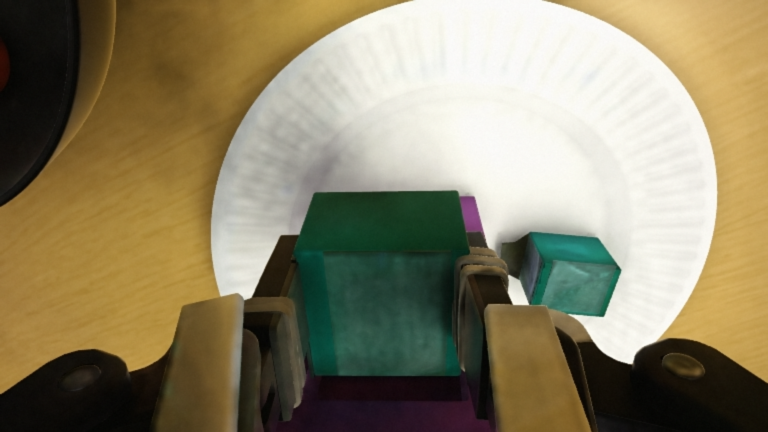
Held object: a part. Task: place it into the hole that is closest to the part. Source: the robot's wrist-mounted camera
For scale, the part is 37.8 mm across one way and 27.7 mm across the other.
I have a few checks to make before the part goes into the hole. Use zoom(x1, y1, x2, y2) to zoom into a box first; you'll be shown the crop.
zoom(130, 72, 490, 432)
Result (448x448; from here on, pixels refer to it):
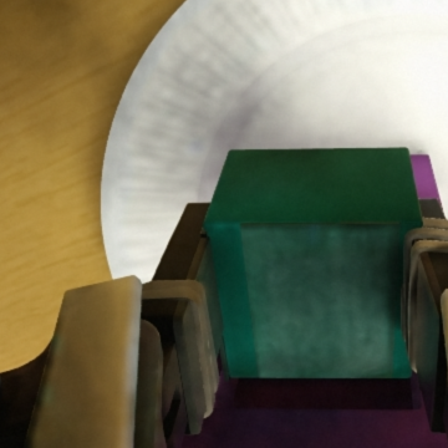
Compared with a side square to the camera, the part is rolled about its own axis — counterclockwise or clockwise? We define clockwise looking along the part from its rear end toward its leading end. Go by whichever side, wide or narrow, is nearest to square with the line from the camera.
clockwise
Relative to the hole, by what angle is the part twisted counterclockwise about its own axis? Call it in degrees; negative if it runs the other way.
1
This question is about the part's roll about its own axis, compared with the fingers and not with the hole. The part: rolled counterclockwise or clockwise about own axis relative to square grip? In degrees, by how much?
clockwise, 2°
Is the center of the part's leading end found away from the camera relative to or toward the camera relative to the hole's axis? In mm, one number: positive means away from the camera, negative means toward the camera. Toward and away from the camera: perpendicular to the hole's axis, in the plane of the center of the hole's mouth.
2.3
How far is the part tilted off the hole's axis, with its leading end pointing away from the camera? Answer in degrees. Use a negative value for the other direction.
4
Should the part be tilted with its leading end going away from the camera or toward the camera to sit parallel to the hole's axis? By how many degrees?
toward, 4°
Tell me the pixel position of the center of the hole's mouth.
[320, 352]
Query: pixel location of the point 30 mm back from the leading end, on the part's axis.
[315, 221]
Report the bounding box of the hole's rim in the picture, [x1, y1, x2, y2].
[210, 304, 423, 412]
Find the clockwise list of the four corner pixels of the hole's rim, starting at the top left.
[238, 304], [410, 306], [423, 412], [210, 407]
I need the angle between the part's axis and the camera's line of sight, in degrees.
44°
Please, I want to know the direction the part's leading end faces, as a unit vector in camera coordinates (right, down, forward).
[0.03, 0.85, 0.52]
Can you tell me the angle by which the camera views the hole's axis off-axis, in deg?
46°
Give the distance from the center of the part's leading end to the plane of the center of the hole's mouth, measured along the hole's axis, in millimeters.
3.6 mm
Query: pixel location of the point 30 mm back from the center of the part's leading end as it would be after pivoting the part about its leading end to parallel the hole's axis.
[315, 215]
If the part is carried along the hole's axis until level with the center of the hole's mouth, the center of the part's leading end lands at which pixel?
[320, 344]
